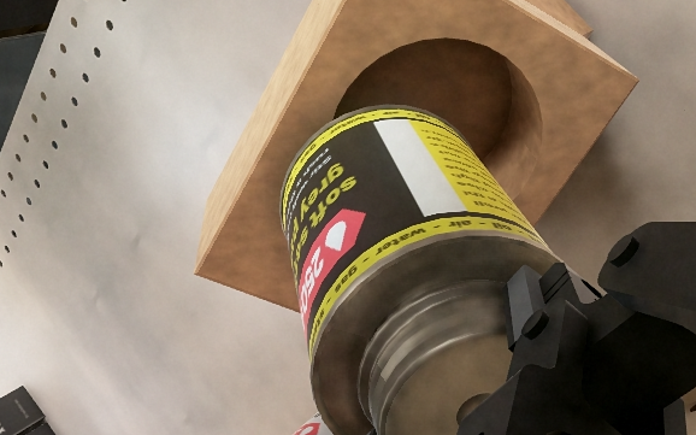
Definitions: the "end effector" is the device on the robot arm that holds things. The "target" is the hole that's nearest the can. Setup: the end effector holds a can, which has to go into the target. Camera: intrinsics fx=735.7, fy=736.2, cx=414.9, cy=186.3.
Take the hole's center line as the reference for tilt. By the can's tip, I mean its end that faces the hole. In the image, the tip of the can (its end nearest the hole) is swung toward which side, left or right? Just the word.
left
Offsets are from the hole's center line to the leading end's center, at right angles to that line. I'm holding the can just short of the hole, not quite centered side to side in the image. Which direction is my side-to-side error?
Leftward.
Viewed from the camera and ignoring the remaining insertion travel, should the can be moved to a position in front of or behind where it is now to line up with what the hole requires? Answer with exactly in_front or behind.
in_front
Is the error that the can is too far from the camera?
Yes
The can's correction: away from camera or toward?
Toward the camera.
